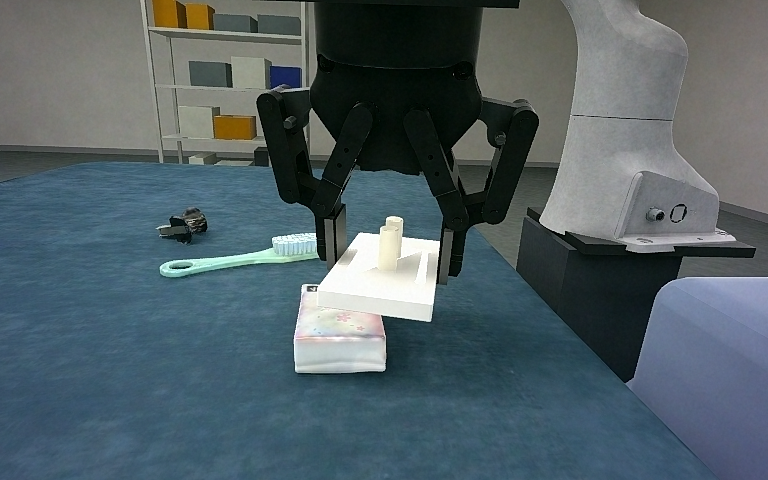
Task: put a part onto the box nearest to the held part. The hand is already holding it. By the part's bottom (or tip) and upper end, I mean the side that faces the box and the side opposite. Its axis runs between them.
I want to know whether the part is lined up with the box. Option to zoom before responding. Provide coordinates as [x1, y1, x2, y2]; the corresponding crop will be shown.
[180, 90, 570, 480]
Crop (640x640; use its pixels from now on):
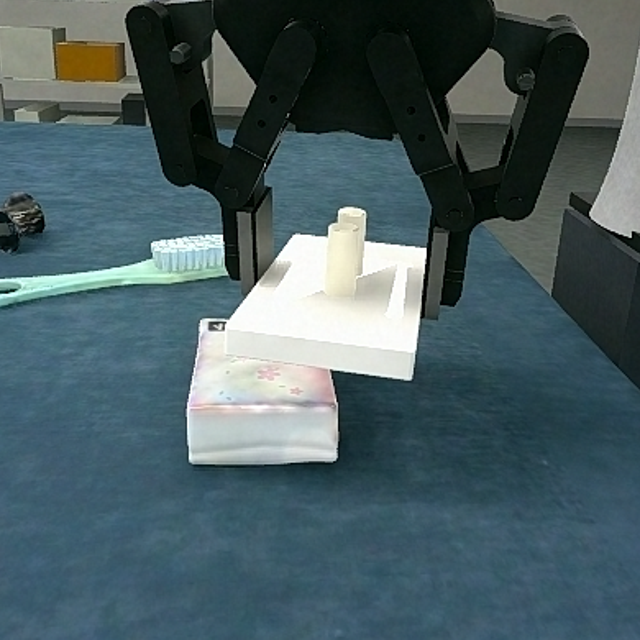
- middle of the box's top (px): [261, 355]
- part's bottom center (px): [341, 306]
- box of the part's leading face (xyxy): [223, 255, 426, 381]
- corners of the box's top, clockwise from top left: [200, 317], [320, 317], [338, 404], [183, 407]
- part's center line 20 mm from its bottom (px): [344, 255]
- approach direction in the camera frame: [-0.04, 0.95, 0.31]
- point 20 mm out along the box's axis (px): [262, 308]
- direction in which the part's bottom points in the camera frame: [-0.06, 0.95, 0.32]
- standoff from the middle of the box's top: 25 mm
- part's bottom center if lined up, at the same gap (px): [262, 297]
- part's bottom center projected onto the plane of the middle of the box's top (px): [338, 365]

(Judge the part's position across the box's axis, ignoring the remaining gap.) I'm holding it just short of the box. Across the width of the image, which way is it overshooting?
To the right.

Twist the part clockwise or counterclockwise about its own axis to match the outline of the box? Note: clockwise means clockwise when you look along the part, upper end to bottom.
counterclockwise

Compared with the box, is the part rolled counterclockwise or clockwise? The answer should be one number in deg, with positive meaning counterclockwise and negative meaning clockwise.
-16

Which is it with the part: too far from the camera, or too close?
Too close to the camera, 6 mm.

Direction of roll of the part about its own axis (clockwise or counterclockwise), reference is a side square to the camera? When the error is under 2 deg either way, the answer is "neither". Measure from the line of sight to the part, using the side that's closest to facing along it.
clockwise

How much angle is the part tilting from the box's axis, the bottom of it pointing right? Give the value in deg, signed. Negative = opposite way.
-1
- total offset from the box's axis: 30 mm
